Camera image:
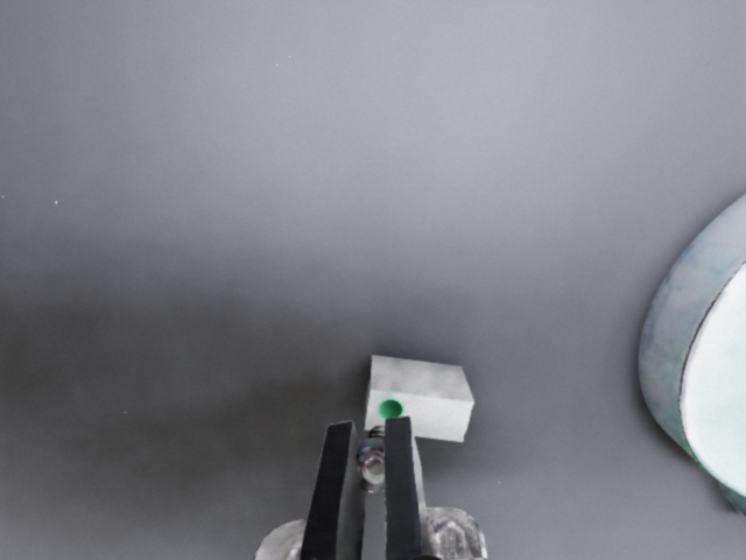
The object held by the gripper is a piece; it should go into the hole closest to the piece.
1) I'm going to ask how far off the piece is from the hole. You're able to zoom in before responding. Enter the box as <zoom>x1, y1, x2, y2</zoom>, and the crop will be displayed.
<zoom>280, 360, 460, 540</zoom>
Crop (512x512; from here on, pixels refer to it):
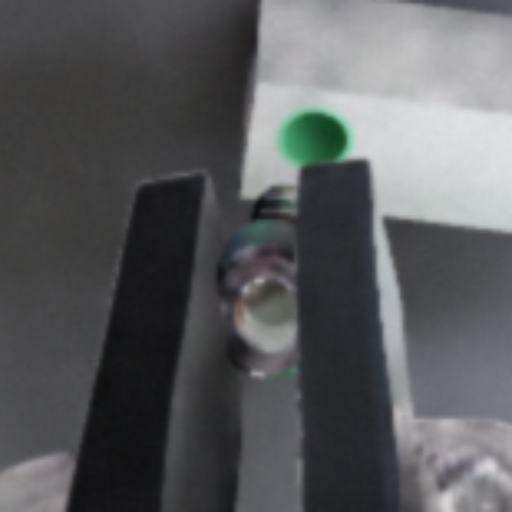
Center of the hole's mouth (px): [315, 139]
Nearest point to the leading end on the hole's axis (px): [316, 195]
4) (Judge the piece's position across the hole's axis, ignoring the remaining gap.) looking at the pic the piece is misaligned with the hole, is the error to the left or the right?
to the left
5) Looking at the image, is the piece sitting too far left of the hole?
Yes
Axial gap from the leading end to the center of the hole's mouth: 10 mm
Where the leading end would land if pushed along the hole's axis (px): [285, 160]
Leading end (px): [284, 217]
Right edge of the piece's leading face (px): [316, 218]
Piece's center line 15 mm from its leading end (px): [275, 272]
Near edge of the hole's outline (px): [315, 112]
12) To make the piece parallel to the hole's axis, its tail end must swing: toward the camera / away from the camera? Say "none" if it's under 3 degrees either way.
Away
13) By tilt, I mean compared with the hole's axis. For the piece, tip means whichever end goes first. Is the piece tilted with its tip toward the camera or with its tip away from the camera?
It's tilted 23° with its tip away from the camera.
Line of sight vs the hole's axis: 40 degrees
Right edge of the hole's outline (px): [347, 139]
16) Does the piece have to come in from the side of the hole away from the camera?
Yes
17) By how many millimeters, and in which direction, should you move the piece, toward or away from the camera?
3 mm toward the camera
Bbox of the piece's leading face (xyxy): [252, 184, 316, 250]
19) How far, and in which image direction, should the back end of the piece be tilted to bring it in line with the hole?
3° to the right
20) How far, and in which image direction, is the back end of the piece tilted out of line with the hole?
3° to the left
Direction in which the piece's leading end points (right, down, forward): [0.09, 0.07, 0.99]
